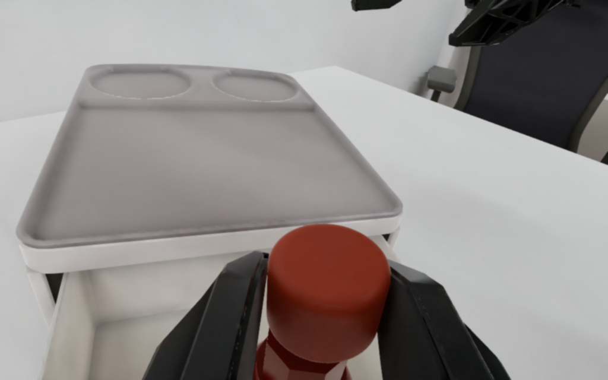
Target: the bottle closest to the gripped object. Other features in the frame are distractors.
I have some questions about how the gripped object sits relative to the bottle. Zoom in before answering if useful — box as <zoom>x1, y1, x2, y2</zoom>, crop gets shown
<zoom>180, 170, 390, 380</zoom>
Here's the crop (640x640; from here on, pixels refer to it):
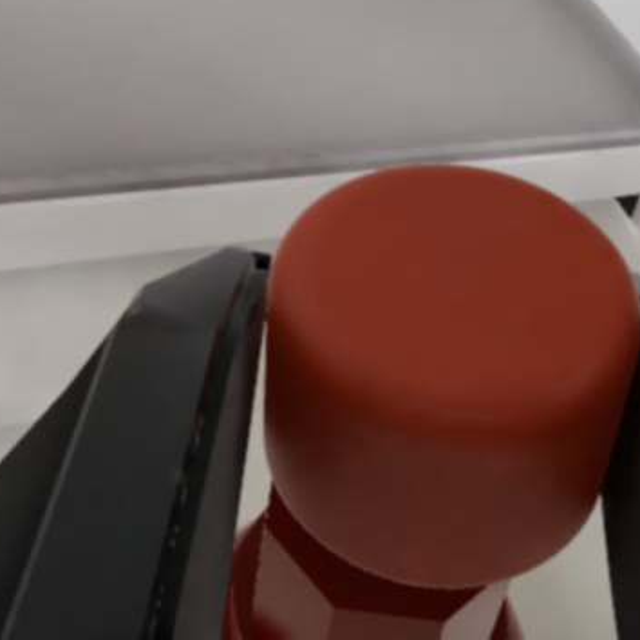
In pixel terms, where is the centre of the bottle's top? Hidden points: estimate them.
(395, 495)
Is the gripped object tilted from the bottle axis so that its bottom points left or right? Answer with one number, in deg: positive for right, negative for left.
4
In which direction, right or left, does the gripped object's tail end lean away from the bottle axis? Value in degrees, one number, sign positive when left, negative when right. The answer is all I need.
4
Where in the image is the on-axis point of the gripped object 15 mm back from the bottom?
(451, 313)
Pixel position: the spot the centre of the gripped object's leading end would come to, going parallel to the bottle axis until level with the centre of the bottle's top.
(415, 499)
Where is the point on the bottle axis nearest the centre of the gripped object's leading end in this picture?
(411, 428)
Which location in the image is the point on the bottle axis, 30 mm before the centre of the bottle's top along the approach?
(452, 264)
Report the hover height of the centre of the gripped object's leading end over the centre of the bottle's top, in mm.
9.8 mm
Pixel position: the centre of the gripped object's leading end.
(433, 433)
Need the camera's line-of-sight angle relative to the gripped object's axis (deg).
40 degrees
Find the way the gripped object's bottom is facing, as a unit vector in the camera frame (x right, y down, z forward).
[-0.07, 0.84, 0.54]
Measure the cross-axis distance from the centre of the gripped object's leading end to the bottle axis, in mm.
2.0 mm
